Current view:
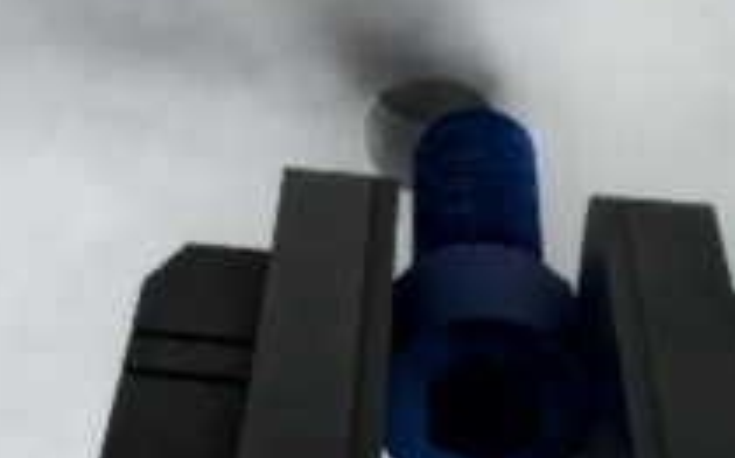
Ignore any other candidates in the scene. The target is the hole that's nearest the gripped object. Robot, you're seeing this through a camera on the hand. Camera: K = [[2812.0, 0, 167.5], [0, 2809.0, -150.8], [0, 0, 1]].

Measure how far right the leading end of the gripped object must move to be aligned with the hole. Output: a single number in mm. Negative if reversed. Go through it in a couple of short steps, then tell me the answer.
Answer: Leading end at (474, 161), hole at (431, 136)
Gap along the axis ≈ 3.8 mm
Pushed straight in, it lands at (473, 131)
Its miss has a component of 42.4 px right
Scale that way ≈ 15.15 px/mm
Offset = 42.4 / 15.15 = 2.8 mm
So: -2.8

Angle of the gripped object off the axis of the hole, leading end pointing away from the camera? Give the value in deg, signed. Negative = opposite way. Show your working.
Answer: If it were straight, the gripped object would be seen about 31° from end-on
It's seen about 30° from end-on
Its rear end leans 31 - 30 = 1° towards the camera, so its leading end points away from the camera
So: 1
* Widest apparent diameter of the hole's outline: 135 px
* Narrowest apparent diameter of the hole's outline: 113 px
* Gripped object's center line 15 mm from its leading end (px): (478, 285)
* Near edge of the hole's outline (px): (430, 77)
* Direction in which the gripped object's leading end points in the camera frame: [0.08, -0.40, 0.91]
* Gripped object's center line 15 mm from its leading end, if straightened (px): (476, 289)
